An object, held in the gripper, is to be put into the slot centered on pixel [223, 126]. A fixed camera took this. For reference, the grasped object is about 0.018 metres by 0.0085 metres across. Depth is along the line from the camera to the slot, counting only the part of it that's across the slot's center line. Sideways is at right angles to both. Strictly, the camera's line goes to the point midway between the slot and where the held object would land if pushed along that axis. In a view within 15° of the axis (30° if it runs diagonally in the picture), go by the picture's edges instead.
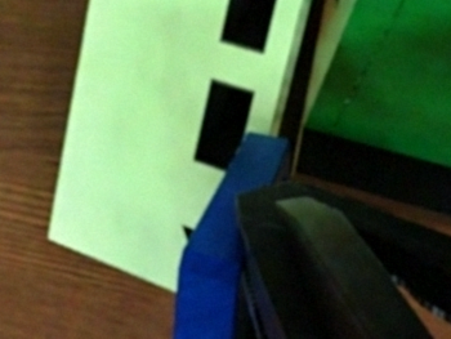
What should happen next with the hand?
Twist the object 8° clockwise, as seen from its back end. Shift the object 12.0 mm left and 0.9 mm towards the camera. Then push it straight in.
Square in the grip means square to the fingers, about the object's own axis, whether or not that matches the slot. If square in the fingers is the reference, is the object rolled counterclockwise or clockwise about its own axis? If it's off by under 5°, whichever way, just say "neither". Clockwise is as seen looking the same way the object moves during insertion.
neither
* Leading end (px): (268, 167)
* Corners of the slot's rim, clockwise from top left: (211, 81), (252, 94), (234, 171), (194, 158)
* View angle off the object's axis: 26°
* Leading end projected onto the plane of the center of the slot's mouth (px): (272, 157)
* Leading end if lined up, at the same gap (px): (217, 136)
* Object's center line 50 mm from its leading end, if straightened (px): (214, 316)
